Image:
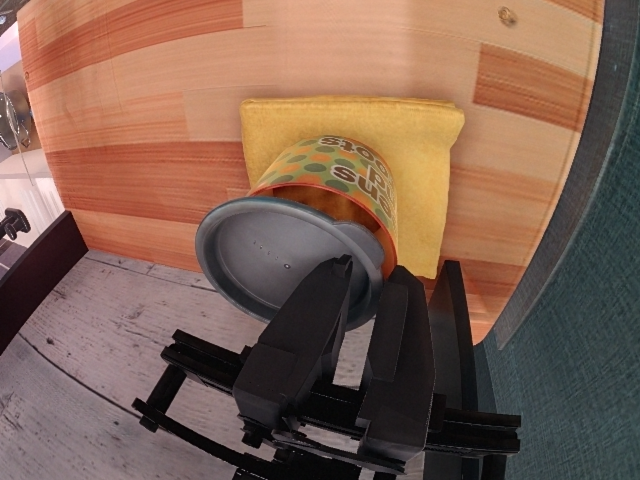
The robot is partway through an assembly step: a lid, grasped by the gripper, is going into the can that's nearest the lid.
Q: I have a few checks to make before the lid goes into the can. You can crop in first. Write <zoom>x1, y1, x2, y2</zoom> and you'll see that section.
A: <zoom>160, 110, 450, 400</zoom>
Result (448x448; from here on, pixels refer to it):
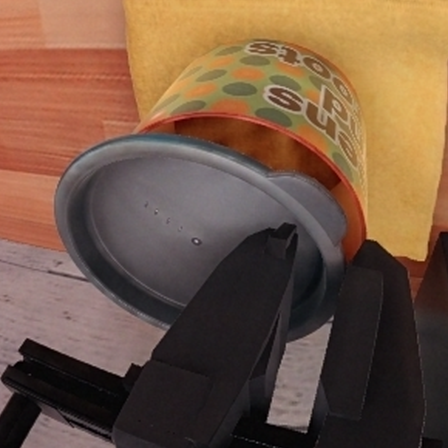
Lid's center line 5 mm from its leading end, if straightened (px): (192, 259)
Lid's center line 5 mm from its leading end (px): (192, 261)
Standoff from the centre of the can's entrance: 5.7 mm
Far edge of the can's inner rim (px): (197, 309)
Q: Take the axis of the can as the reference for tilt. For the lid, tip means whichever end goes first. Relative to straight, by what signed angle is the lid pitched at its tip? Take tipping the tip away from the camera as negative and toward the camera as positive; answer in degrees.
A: +6.1°
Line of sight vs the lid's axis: 52.1°
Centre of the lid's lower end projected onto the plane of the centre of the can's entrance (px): (205, 228)
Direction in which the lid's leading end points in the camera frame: [0.23, -0.67, 0.71]
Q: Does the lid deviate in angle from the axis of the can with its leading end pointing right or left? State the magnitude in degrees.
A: Right, 0.3°
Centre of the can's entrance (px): (227, 236)
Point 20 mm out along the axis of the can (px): (205, 300)
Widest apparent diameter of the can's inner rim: 262 px
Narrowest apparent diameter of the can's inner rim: 195 px
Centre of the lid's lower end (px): (199, 244)
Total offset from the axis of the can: 5.4 mm
